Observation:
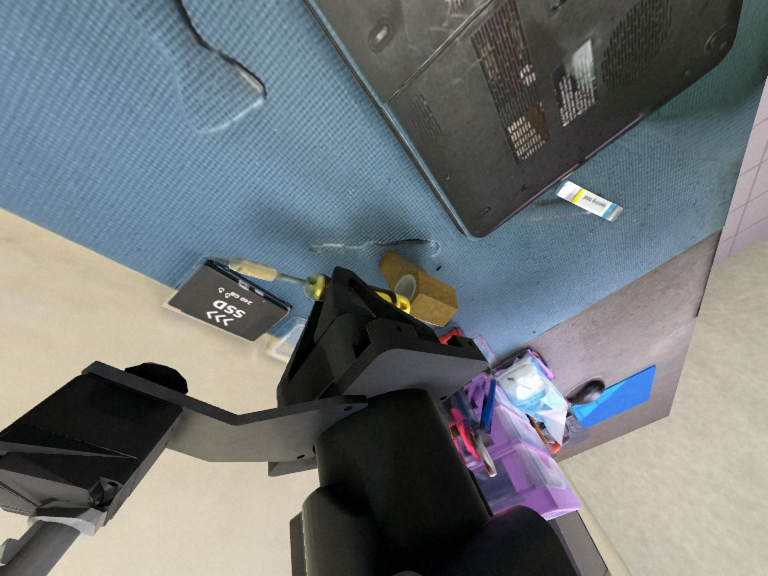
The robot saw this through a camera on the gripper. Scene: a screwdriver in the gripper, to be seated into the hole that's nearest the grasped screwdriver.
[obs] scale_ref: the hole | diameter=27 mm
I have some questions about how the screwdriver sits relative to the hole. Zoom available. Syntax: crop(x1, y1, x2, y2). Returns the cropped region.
crop(350, 260, 460, 370)
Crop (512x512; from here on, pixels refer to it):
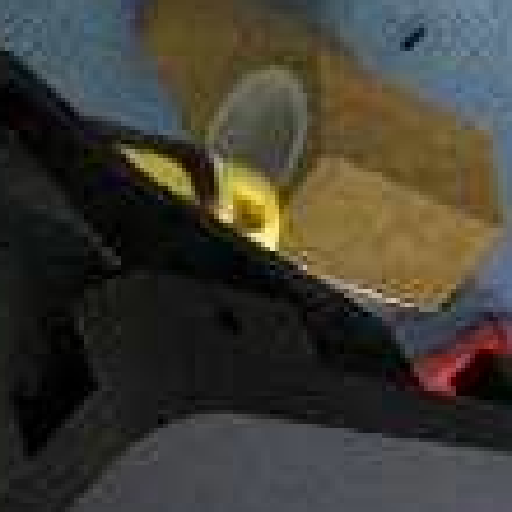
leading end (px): (258, 230)
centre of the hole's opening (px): (252, 143)
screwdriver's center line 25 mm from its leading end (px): (153, 204)
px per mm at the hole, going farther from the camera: 2.8
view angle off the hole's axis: 56°
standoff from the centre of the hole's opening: 3 mm
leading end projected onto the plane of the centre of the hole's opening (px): (270, 235)
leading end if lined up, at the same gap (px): (241, 138)
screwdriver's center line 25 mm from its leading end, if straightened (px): (149, 189)

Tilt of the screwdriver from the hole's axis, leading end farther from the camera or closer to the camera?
farther

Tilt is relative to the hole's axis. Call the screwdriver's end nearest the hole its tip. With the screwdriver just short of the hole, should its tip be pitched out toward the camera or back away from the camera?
Out toward the camera

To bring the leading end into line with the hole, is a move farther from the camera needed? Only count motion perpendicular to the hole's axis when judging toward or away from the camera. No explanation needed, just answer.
yes

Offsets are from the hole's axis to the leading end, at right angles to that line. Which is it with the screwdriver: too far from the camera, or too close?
Too close to the camera, 17 mm.

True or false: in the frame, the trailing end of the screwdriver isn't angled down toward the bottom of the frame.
False

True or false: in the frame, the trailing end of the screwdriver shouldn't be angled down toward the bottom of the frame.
True
